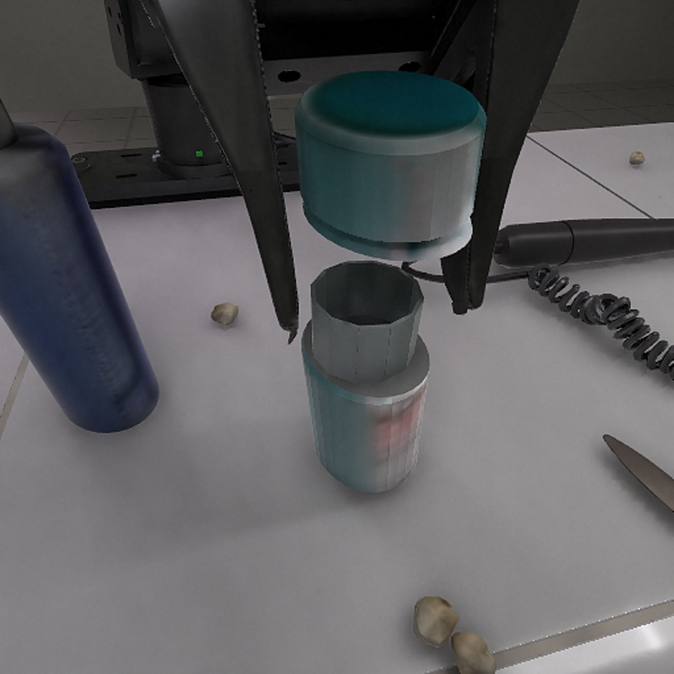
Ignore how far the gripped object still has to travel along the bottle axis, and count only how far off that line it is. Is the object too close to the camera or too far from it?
Too close
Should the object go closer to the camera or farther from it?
Farther
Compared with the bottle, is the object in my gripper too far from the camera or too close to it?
It's too close to the camera.
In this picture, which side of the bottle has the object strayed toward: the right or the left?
It has strayed toward the right.
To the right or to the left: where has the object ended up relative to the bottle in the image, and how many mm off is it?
To the right, 3 mm
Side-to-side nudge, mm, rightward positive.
-3 mm
